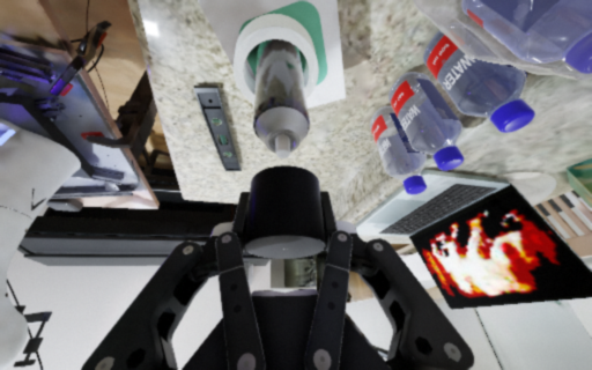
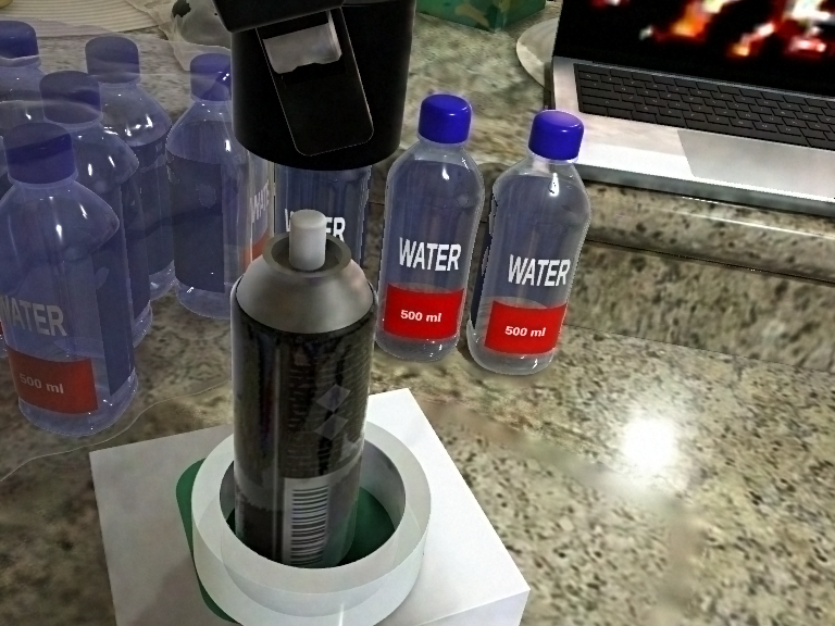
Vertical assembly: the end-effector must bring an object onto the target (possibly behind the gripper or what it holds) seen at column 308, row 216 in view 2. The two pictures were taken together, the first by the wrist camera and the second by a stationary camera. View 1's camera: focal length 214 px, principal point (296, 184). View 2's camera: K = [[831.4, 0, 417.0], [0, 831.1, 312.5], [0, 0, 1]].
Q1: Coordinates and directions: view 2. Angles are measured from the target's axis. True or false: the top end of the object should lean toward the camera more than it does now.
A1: False
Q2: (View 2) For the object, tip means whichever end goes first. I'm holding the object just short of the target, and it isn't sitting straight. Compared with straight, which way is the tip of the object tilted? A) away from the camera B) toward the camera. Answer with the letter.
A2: A
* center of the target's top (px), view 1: (283, 154)
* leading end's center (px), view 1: (285, 186)
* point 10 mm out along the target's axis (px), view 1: (283, 164)
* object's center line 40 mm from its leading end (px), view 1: (285, 238)
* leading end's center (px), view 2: (317, 130)
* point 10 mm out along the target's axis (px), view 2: (309, 189)
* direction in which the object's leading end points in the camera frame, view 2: [-0.12, 0.78, 0.61]
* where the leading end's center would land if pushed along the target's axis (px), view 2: (313, 215)
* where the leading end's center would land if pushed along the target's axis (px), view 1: (284, 155)
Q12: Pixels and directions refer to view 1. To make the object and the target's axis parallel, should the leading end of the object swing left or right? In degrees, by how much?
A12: left, 1.9°
